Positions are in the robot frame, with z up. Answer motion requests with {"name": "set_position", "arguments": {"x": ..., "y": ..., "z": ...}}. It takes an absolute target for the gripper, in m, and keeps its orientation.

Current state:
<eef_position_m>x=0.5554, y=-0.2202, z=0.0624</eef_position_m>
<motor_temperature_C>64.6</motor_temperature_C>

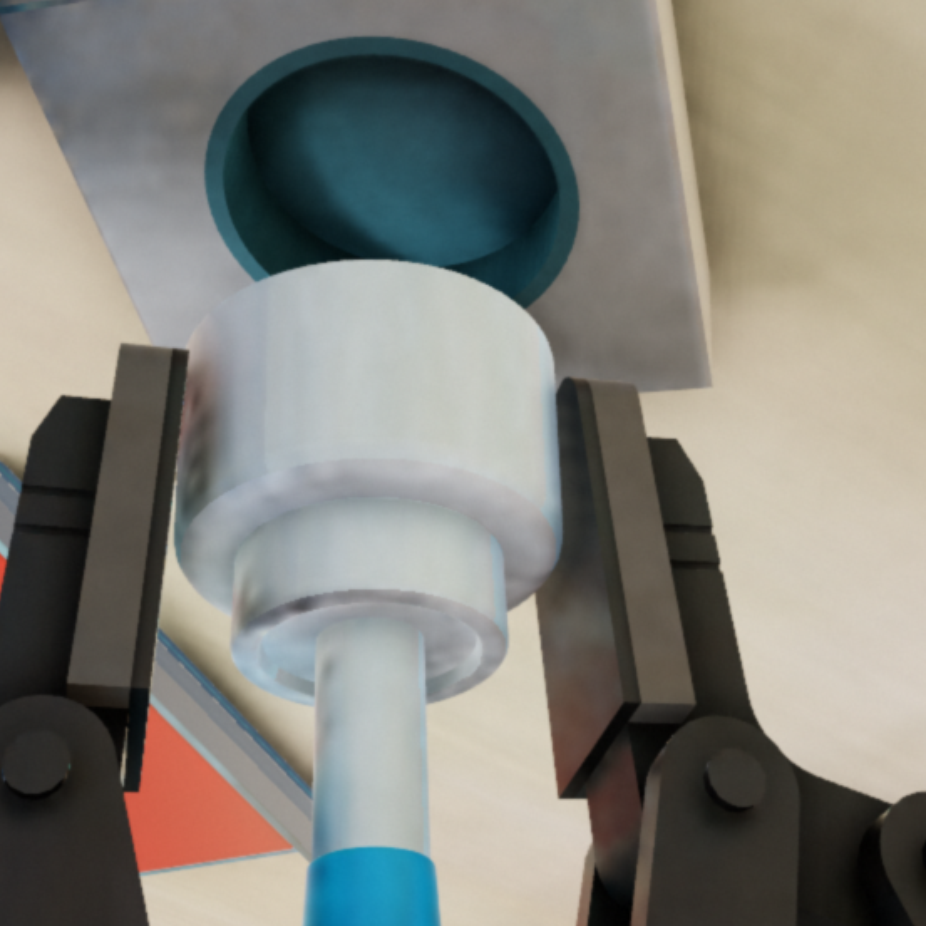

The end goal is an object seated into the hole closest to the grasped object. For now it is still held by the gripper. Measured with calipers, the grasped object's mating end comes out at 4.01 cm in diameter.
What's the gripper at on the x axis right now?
0.5554

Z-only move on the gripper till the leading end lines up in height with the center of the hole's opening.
{"name": "set_position", "arguments": {"x": 0.5554, "y": -0.2202, "z": 0.0348}}
